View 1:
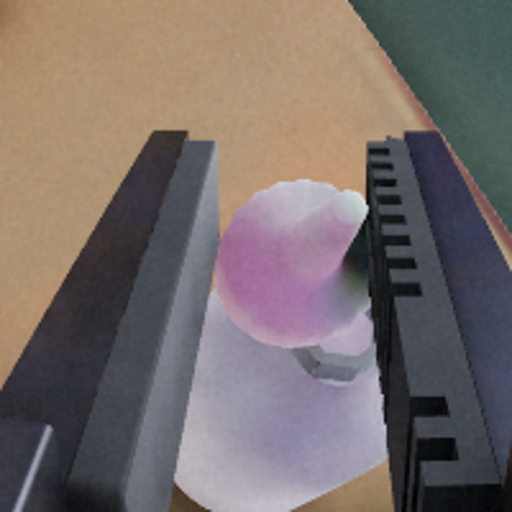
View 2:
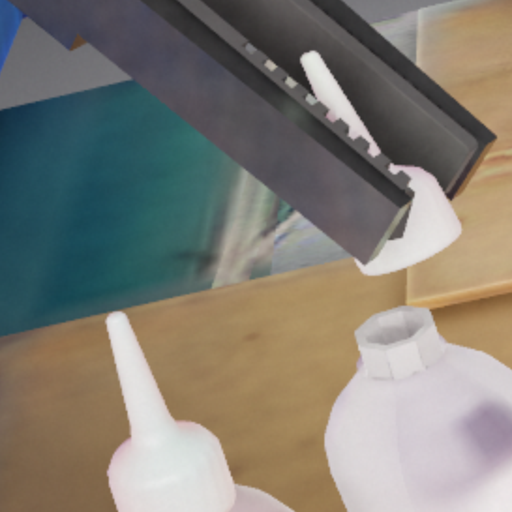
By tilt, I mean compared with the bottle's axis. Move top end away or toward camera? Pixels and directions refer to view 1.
away
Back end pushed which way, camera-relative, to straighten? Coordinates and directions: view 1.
Away from the camera.
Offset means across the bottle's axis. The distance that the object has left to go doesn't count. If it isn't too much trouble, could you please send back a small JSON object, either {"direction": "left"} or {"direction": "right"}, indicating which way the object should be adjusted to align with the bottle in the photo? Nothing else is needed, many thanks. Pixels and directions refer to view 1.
{"direction": "right"}
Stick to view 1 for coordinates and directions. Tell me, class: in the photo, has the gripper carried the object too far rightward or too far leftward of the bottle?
It has carried it too far leftward.
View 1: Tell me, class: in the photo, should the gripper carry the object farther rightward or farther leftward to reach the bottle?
It should carry it farther rightward.
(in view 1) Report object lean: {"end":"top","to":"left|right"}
{"end":"top","to":"right"}
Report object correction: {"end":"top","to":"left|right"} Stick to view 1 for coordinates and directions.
{"end":"top","to":"left"}
